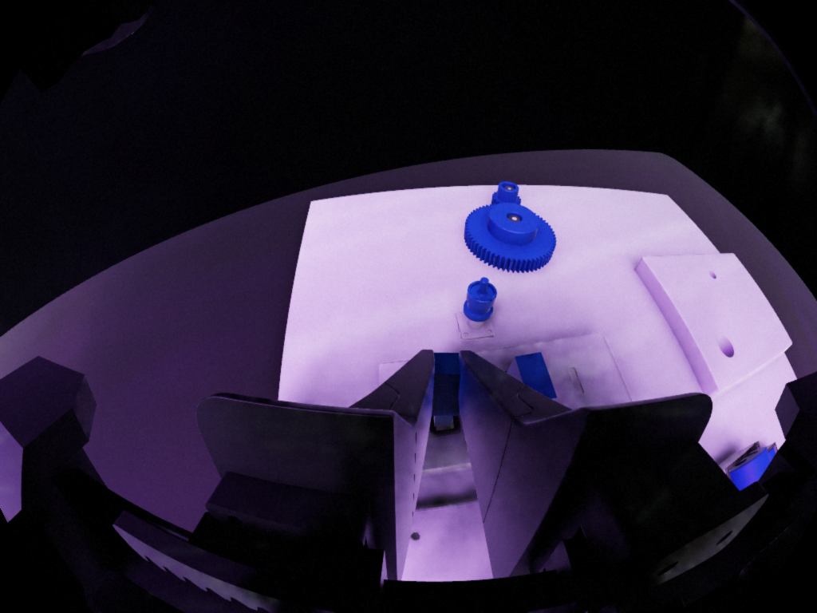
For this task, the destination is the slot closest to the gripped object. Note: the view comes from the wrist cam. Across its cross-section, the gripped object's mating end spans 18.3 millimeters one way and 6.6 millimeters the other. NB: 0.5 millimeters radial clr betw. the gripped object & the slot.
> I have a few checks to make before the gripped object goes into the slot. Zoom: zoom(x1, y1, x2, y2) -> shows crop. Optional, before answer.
zoom(380, 320, 510, 450)
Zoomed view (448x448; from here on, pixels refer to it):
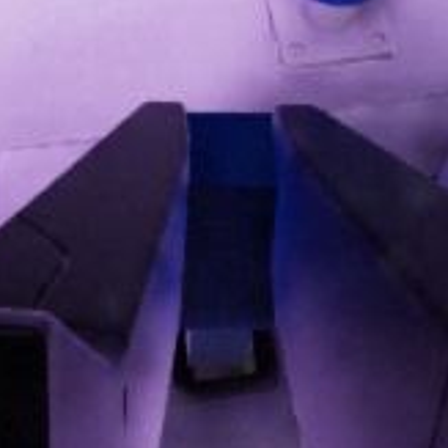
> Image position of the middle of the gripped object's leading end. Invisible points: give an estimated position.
(214, 298)
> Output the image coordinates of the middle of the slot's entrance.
(213, 301)
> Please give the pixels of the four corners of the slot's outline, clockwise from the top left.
(171, 233), (230, 225), (258, 372), (194, 381)
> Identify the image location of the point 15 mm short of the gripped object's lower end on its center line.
(224, 218)
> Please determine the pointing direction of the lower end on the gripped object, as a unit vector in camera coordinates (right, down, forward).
[0.01, 0.79, 0.61]
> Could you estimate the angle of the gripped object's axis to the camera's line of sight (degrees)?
34
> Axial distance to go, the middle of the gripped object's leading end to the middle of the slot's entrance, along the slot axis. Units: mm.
6.3 mm
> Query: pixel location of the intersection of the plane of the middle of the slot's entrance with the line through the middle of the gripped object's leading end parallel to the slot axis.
(210, 316)
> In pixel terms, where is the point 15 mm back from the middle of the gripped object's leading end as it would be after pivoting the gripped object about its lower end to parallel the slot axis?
(222, 247)
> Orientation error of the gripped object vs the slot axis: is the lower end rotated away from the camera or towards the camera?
towards
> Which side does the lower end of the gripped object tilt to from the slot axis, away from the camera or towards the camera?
towards
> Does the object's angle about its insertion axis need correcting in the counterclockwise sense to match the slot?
Yes.
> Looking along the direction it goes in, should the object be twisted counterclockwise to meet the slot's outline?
Yes.
